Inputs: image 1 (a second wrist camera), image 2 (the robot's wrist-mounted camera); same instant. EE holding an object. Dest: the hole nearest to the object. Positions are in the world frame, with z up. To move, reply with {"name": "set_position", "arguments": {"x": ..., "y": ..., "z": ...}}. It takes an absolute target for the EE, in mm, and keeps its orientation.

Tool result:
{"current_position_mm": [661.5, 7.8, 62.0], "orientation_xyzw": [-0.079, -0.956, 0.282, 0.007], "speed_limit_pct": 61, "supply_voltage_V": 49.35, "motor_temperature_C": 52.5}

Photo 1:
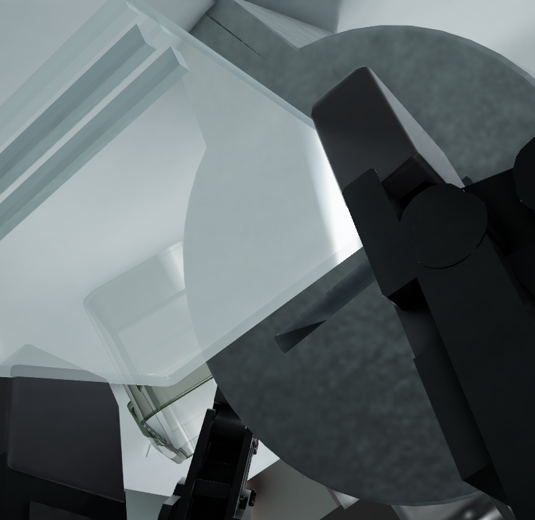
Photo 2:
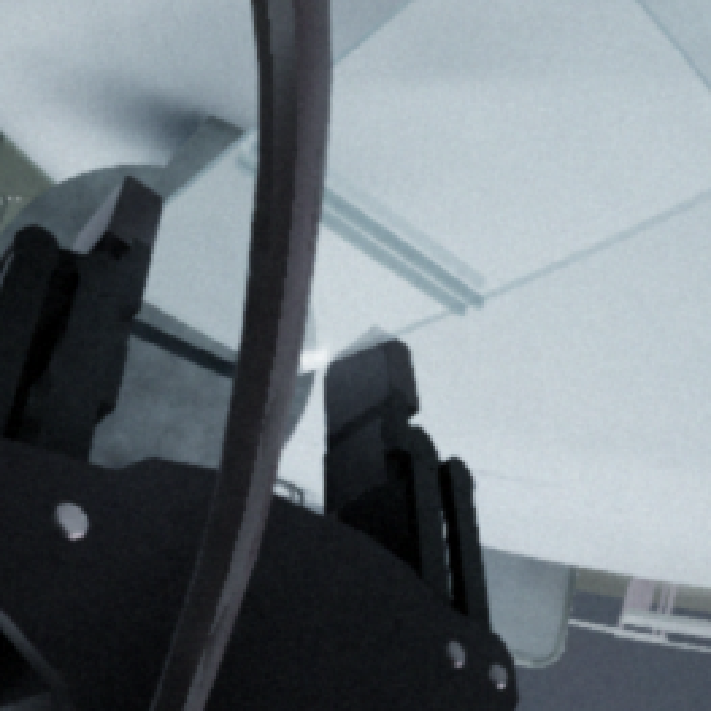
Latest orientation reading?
[-0.079, -0.956, 0.282, 0.007]
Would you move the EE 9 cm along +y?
{"name": "set_position", "arguments": {"x": 661.5, "y": 97.8, "z": 62.0}}
